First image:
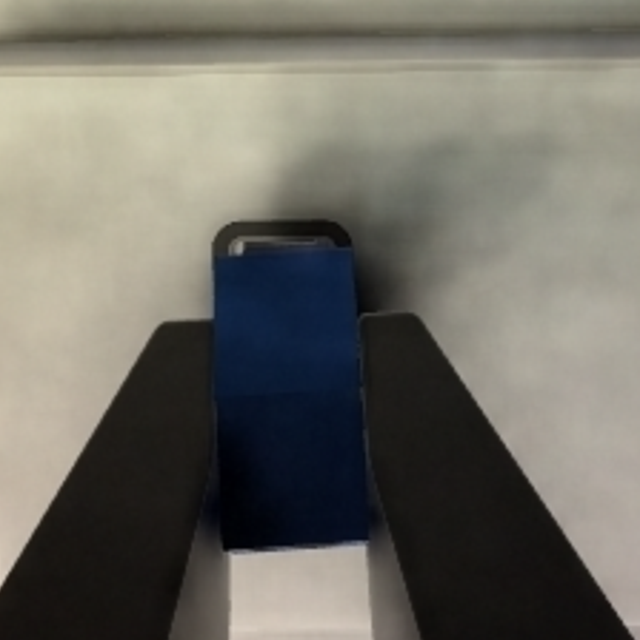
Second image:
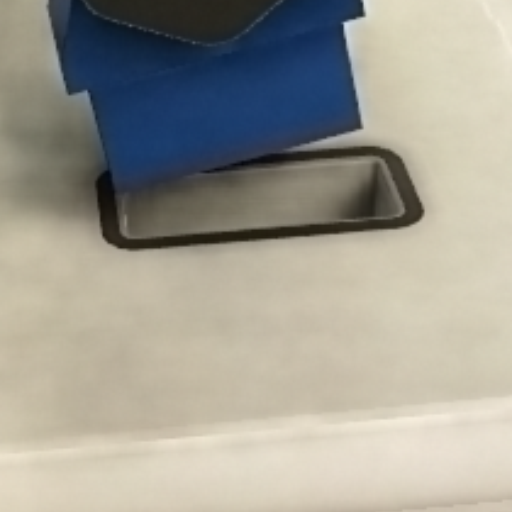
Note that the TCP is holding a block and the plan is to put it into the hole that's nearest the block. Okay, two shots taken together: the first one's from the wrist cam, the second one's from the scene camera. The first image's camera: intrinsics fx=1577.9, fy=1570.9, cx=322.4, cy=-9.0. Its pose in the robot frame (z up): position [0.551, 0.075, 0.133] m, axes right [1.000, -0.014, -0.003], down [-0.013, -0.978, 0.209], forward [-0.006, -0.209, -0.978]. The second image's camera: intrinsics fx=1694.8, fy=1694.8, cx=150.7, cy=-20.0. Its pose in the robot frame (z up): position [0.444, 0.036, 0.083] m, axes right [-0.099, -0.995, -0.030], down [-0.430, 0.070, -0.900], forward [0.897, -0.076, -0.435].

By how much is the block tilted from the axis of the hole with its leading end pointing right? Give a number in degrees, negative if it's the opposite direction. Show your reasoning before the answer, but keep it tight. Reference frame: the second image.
Leading end at [231, 138]
10 mm back along its center line: [203, 18]
If it were straight, that would be at [229, 15]
The difference has a component of 26.4 px left
At about 14.37 px/mm, that's 26.4 / 14.37 = 1.8 mm
Its tail end leans asin(1.8 / 10) = 10° that way, so its leading end points right
=> 10
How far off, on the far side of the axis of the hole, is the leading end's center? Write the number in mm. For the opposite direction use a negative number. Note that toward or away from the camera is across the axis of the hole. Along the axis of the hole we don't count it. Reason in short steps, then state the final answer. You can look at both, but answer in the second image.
The second image: leading end at [231, 138], hole at [256, 195]
The first image: leading end at [293, 360], hole at [284, 356]
Let g be the gap along the axis, d the offset away from the second image's camera, and s the offset to the right in the second image
s ≈ -1.8 mm
In the second image it looks 4.1 mm out along the axis: 0.84 g + 0.55 d = 4.1
In the first image it looks 0.7 mm across the axis (right is positive): 1.0 d - 0.07 s = 0.7
Solving: g = 4.5 mm, d = 0.6 mm
=> 0.6
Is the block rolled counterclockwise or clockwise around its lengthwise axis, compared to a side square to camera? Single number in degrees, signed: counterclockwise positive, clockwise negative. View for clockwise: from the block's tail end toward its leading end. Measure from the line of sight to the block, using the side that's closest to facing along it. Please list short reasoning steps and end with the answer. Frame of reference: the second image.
Across its leading end, its midline runs from [110, 171] to [351, 106]
Square to the camera, that would run from [109, 166] to [353, 111]
So it's rolled about 4° counterclockwise
=> 4
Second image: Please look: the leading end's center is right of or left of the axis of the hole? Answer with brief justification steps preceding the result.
Leading end at [231, 138], hole at [256, 195]
Gap along the axis ≈ 4.5 mm
Pushed straight in, it lands at [231, 190]
Its miss has a component of 25.1 px left
Scale that way ≈ 13.69 px/mm
Offset = 25.1 / 13.69 = 1.8 mm
=> left
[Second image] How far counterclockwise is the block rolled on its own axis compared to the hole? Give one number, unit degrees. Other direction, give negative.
3
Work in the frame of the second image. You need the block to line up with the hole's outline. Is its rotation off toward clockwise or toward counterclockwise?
It's off toward counterclockwise.
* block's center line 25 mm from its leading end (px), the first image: [291, 466]
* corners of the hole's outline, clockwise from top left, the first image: [234, 242], [330, 241], [333, 465], [240, 466]
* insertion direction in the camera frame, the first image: [0.00, -0.21, 0.98]
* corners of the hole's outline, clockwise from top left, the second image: [119, 178], [376, 157], [399, 213], [127, 235]
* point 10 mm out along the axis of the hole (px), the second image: [256, 75]
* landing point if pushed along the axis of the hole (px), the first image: [295, 336]
